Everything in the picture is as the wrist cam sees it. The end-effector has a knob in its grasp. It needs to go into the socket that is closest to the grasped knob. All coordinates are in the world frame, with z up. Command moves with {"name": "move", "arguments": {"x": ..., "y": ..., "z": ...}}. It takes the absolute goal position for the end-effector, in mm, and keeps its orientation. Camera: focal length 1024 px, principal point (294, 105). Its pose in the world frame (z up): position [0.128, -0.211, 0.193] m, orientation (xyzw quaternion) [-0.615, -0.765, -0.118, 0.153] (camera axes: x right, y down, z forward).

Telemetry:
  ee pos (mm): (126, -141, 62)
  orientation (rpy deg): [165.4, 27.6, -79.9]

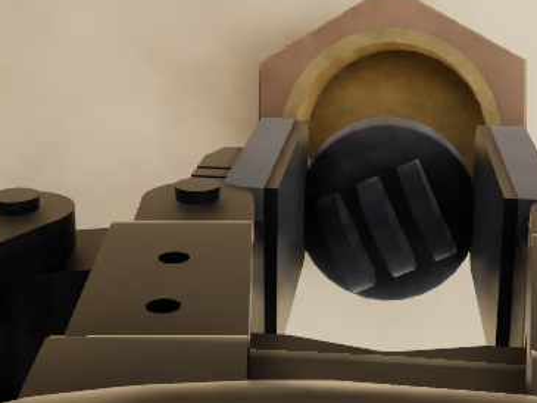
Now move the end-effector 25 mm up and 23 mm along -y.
{"name": "move", "arguments": {"x": 126, "y": -164, "z": 87}}
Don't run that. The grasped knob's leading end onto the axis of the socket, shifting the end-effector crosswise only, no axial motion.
{"name": "move", "arguments": {"x": 116, "y": -143, "z": 62}}
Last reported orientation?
[165.4, 27.6, -79.9]
